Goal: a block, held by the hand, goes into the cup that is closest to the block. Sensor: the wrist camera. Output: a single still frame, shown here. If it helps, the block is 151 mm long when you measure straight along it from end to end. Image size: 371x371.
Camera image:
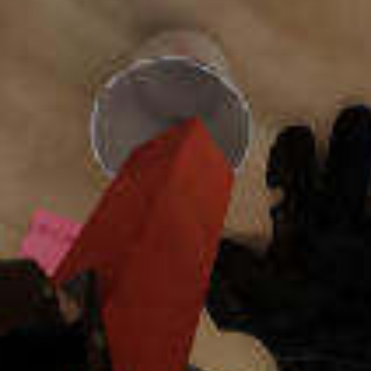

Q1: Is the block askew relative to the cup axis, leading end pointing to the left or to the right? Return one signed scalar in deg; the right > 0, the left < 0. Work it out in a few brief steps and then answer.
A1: Leading end at (184, 162)
50 mm back along its center line: (159, 217)
If it were straight, that would be at (176, 221)
The difference has a component of 17.2 px to the left
At about 2.53 px/mm, that's 17.2 / 2.53 = 6.8 mm
Its rear end leans asin(6.8 / 50) = 8° that way, so its leading end points to the right
Answer: 8

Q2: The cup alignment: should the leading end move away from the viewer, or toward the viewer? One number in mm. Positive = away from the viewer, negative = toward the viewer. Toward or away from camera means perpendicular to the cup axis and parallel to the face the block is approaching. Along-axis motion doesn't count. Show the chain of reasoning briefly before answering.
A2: Leading end at (184, 162), cup at (169, 136)
Gap along the axis ≈ 15.4 mm
Pushed straight in, it lands at (185, 147)
Its miss has a component of 9.1 px away from the viewer
Scale that way ≈ 1.85 px/mm
Offset = 9.1 / 1.85 = 4.9 mm
Answer: -4.9
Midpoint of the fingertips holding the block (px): (105, 336)
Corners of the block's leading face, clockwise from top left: (131, 148), (197, 113), (237, 176), (171, 206)
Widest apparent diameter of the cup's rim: 154 px
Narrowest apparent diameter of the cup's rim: 138 px
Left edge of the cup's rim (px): (93, 124)
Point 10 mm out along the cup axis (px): (168, 145)
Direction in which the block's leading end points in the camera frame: [0.25, -0.44, 0.86]
